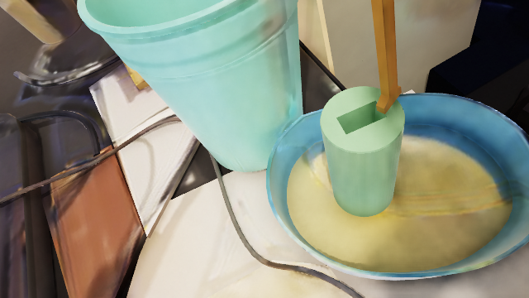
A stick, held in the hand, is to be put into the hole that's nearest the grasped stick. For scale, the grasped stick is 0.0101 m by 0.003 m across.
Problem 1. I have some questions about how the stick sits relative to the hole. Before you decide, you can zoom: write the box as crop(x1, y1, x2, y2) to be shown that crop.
crop(300, 30, 470, 200)
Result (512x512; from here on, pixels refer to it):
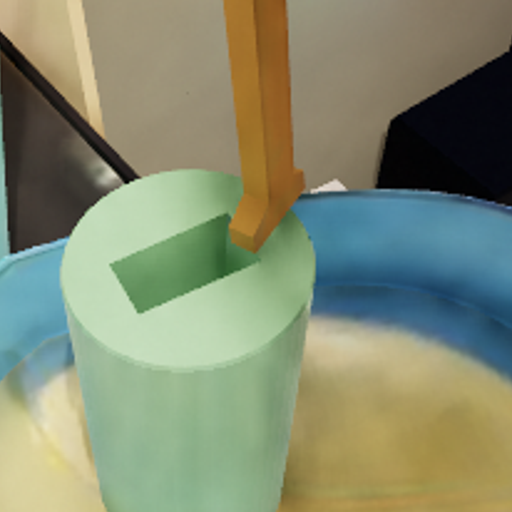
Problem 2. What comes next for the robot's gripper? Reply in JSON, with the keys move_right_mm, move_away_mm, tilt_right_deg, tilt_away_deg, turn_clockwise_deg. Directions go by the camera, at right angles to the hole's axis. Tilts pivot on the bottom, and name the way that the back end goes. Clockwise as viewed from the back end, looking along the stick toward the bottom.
{"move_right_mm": -8.8, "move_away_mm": -4.5, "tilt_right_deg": 6, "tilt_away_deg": 1, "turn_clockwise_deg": 29}
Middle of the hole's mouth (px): [183, 262]
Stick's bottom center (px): [268, 216]
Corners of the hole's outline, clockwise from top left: [107, 264], [227, 212], [263, 260], [138, 314]
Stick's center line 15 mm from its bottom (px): [260, 123]
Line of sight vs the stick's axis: 37.3 degrees
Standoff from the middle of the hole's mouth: 3 mm
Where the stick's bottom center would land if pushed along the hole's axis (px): [267, 230]
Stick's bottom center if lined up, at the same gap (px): [183, 248]
